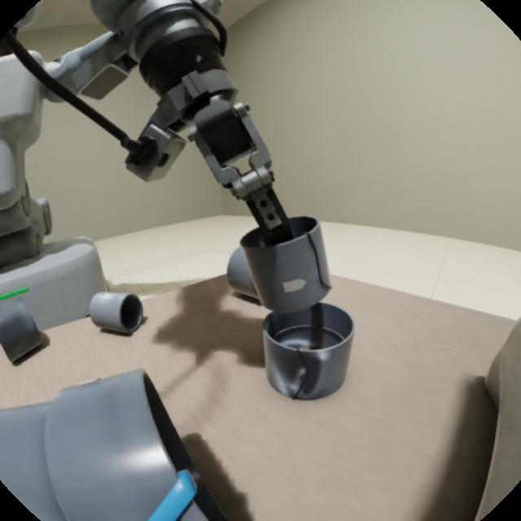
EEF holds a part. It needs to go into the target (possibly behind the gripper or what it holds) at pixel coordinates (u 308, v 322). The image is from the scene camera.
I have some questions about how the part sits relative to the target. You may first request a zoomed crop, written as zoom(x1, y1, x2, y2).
zoom(210, 230, 380, 400)
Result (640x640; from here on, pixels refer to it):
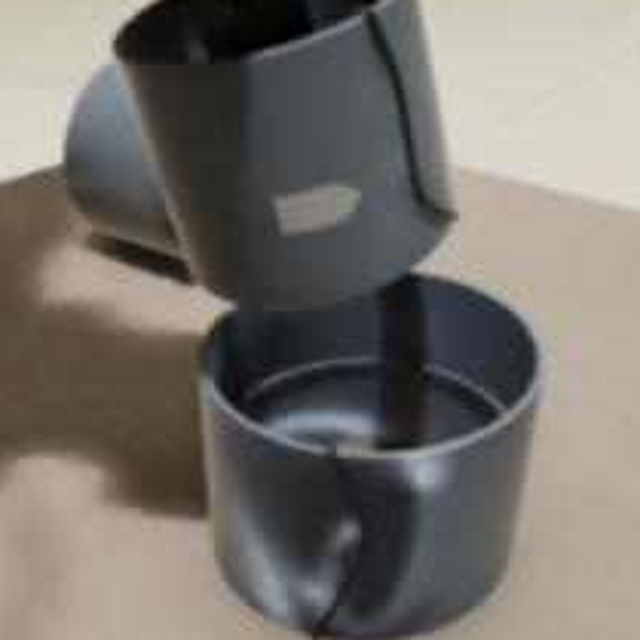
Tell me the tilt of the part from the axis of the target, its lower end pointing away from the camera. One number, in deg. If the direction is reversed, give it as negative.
8
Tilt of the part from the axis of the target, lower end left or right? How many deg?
12° right
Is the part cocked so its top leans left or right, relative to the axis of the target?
Left
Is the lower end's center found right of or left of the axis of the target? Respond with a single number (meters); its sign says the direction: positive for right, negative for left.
-0.0128
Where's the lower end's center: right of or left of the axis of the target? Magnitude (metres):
0.0128 m left
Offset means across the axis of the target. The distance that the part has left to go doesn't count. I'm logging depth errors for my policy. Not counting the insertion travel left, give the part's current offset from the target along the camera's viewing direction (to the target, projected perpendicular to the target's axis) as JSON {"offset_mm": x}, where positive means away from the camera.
{"offset_mm": 8.9}
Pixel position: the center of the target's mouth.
(372, 347)
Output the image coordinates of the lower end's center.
(323, 225)
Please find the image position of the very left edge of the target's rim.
(207, 344)
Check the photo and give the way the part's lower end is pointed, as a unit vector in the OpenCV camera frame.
[0.29, 0.88, 0.38]
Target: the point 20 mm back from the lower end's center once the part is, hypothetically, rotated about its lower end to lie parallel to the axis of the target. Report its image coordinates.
(322, 150)
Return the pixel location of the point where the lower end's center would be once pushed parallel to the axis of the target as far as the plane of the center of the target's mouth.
(323, 329)
